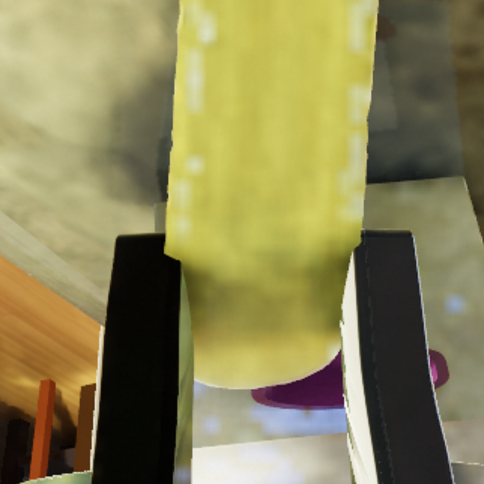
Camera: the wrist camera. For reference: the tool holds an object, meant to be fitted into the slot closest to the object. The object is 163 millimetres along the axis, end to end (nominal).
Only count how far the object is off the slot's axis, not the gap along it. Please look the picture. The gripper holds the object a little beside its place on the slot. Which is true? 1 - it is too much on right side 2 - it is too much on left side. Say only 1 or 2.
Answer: 2
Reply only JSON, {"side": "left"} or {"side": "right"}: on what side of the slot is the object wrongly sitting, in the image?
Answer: {"side": "left"}
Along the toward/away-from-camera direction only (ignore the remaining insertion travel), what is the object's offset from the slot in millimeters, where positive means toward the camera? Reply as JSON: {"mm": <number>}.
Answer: {"mm": 6.1}
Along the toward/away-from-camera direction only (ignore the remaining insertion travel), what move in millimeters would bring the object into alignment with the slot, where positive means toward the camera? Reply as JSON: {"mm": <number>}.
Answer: {"mm": -6.1}
